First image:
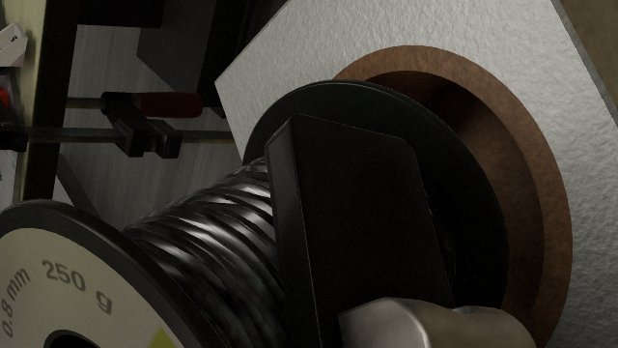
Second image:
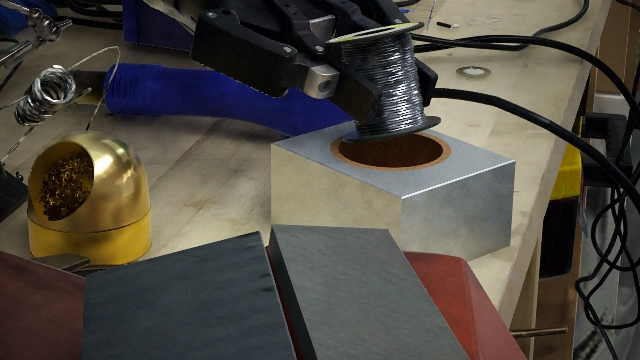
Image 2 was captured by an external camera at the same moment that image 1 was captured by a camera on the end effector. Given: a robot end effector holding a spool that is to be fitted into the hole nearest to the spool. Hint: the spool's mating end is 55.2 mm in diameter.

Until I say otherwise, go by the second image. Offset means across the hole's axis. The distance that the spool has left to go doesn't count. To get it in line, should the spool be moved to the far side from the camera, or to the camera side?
To the far side from the camera, 1 mm.

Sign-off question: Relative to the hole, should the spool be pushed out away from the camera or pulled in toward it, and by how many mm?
Out away from the camera, 1 mm

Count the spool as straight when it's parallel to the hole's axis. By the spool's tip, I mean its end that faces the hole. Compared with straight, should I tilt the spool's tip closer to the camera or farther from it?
Farther from the camera.

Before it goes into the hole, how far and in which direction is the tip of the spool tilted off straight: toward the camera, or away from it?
11° toward the camera

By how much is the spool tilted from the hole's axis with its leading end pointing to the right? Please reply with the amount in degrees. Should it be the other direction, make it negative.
13

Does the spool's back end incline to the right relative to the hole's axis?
no
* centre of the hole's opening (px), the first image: (401, 224)
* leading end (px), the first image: (361, 229)
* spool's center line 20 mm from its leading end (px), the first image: (291, 280)
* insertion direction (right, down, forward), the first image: [0.75, -0.10, 0.66]
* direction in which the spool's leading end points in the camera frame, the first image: [0.60, -0.34, 0.72]
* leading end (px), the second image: (392, 131)
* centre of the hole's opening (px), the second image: (390, 148)
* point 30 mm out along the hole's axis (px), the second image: (392, 97)
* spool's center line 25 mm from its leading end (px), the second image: (383, 86)
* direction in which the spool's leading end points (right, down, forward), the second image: [0.20, 0.97, 0.16]
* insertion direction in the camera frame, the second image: [-0.01, 0.93, 0.37]
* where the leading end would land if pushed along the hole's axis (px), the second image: (391, 149)
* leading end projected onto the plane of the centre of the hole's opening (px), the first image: (399, 220)

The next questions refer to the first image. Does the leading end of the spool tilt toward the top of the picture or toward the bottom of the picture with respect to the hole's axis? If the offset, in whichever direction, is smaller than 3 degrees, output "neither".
up

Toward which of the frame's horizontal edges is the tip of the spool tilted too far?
Toward the top edge
